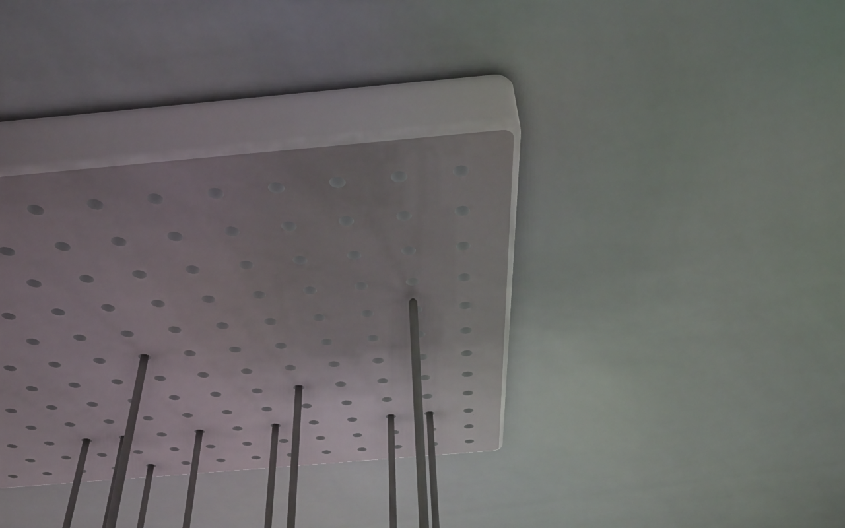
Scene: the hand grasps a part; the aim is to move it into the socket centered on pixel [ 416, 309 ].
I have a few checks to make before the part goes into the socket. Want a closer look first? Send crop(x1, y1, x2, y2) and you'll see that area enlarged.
crop(290, 220, 500, 430)
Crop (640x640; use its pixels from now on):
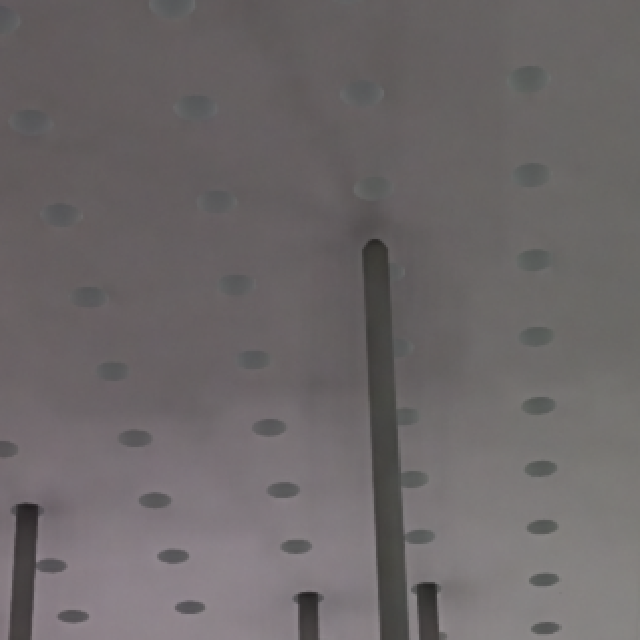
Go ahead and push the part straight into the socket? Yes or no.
No. Tilt the part's tail end 10° toward the camera, pivoting on its leading end. Move the part 0.5 mm right and 5.0 mm away from the camera. Then push it straight in.
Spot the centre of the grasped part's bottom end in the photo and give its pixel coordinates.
[375, 241]
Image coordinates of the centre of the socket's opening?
[384, 272]
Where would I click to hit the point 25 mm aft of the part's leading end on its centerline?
[394, 625]
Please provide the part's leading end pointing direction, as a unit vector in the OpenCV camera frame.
[-0.05, -0.89, 0.45]
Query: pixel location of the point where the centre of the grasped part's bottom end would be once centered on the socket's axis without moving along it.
[385, 283]
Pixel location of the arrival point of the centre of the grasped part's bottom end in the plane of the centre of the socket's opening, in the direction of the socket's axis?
[374, 230]
